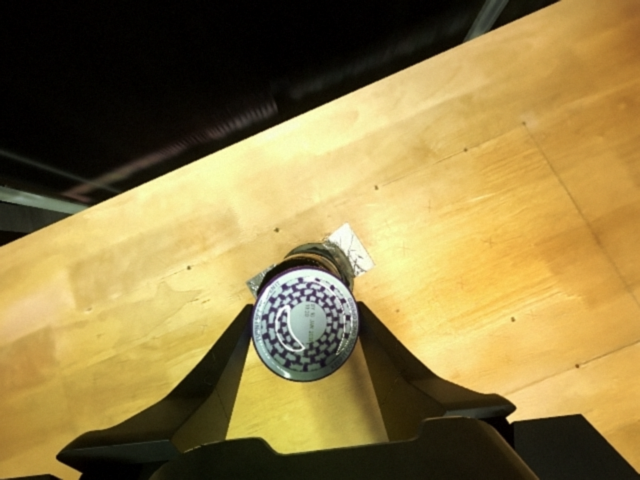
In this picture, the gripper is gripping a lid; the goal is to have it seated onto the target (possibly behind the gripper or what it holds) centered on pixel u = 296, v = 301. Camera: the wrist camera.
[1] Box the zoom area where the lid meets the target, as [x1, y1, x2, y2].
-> [200, 210, 420, 430]
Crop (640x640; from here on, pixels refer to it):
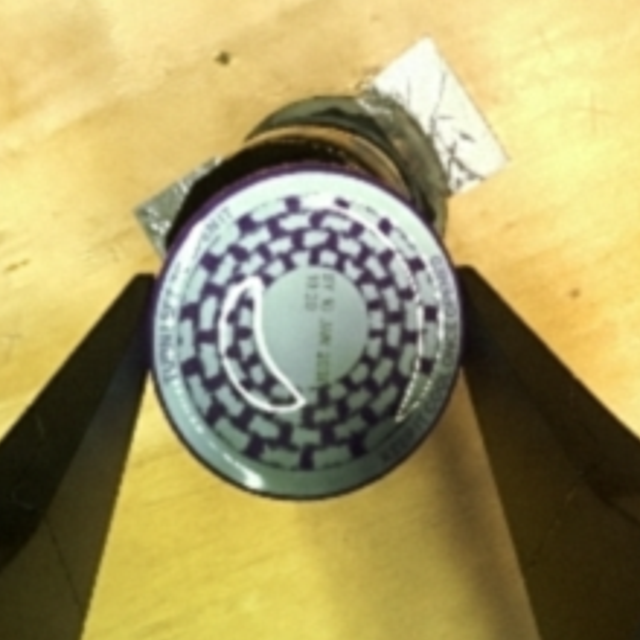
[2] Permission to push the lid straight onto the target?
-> Not yet. Tilt the lid's back end 11° to the left and 4° toward the bottom of the picture, pivoting on its leading end. Move the lid 9.0 mm to the left and 8.2 mm toward the top of the picture. Then slide it straight on.
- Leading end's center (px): (309, 318)
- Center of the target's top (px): (281, 264)
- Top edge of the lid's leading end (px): (310, 162)
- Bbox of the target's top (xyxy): [164, 144, 402, 390]
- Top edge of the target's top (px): (283, 140)
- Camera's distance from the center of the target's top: 15.1 cm
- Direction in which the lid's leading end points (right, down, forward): [-0.13, 0.17, 0.98]
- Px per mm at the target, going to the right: 4.0
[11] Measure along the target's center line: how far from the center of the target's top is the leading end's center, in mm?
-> Hard to tell from nearly end-on: roughly 6 to 22 mm. A look from the side would help.
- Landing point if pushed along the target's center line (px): (318, 300)
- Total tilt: 12°
